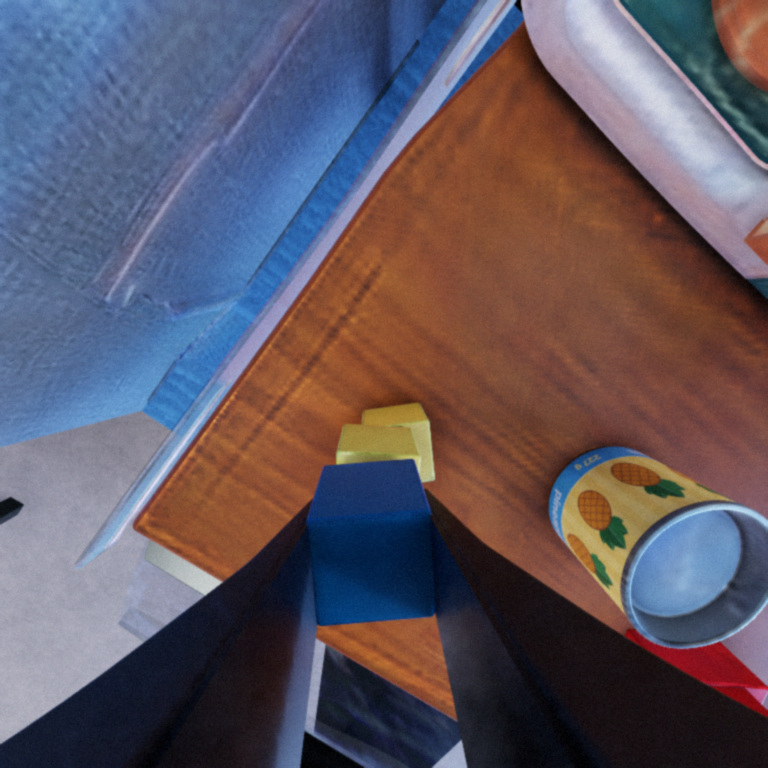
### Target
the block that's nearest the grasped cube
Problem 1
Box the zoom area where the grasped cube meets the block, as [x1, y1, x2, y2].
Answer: [260, 370, 490, 600]
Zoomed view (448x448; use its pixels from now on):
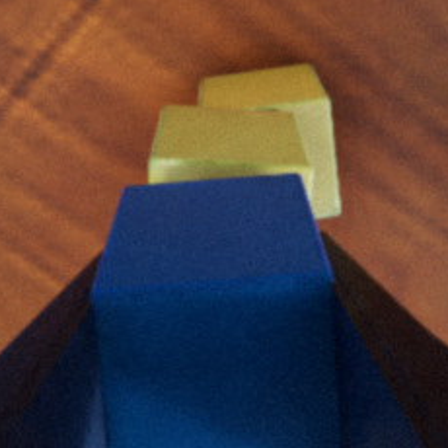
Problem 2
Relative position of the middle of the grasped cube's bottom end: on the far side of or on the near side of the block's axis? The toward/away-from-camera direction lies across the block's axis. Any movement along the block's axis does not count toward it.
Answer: Near side
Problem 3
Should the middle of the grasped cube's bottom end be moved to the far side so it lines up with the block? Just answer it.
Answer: Yes
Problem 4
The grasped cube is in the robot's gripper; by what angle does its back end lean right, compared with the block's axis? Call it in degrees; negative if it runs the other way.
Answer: 0
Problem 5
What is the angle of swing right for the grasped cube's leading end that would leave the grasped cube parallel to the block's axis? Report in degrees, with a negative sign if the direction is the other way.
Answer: 0
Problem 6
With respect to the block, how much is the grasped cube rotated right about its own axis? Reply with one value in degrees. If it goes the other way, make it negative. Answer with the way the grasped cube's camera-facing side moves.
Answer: -6
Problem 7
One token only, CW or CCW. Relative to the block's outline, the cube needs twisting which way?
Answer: CW
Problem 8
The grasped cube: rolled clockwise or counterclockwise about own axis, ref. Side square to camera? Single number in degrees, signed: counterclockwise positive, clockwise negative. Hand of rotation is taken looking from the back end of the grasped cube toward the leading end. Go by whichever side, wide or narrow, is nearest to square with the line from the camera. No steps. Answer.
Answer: 3
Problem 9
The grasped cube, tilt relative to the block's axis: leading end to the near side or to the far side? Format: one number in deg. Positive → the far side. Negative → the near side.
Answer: 1
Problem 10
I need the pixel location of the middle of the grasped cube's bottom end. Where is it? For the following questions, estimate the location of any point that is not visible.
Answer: (218, 261)
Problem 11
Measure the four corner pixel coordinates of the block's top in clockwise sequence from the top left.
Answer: (147, 159), (315, 163), (303, 320), (145, 317)
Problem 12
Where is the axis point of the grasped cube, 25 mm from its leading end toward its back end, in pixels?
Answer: (219, 368)
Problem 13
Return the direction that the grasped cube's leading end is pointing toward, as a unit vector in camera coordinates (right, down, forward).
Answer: [-0.04, -0.20, 0.98]
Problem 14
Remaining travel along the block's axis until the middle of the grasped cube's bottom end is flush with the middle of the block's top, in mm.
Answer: 9 mm
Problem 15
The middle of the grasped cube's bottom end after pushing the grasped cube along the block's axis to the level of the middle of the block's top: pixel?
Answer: (217, 233)
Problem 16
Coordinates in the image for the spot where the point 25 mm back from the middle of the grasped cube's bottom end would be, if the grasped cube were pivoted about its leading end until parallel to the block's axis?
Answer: (219, 372)
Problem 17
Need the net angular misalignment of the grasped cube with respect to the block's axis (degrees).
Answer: 1 degree
